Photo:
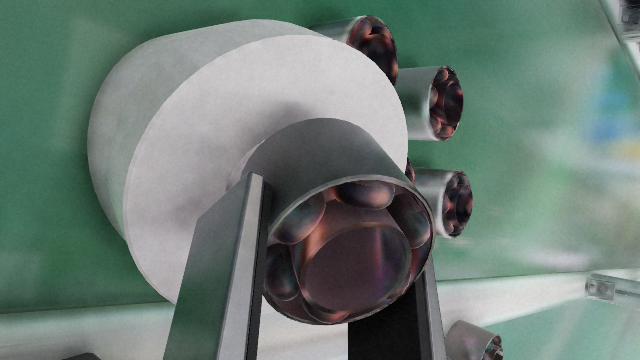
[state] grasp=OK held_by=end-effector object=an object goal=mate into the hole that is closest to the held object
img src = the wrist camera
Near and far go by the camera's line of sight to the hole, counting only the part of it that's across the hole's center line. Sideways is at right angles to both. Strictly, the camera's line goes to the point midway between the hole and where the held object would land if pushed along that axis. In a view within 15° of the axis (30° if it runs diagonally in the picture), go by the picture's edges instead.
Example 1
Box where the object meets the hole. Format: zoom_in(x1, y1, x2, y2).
zoom_in(110, 20, 450, 360)
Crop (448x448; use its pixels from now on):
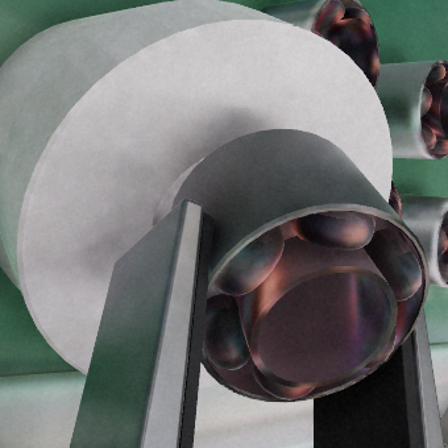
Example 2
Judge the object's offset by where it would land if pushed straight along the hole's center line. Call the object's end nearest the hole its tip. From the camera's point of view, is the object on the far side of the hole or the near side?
The near side
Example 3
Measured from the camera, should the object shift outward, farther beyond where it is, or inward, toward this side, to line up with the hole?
Outward
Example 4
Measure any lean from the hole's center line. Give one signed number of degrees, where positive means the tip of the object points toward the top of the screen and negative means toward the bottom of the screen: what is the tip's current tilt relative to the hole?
12
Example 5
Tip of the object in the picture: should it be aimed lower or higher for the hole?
lower
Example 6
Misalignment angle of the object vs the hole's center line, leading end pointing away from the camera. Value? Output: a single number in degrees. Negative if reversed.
+7
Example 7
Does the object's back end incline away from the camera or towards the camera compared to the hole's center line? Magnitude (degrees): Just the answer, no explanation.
towards, 7°
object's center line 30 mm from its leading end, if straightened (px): [348, 292]
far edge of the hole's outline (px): [279, 270]
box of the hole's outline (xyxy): [149, 145, 307, 303]
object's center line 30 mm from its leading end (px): [312, 305]
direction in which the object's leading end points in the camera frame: [-0.28, -0.50, 0.82]
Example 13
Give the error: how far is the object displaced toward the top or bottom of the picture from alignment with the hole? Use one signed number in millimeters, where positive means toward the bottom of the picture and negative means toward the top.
-7.1 mm
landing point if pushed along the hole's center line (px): [225, 182]
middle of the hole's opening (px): [233, 228]
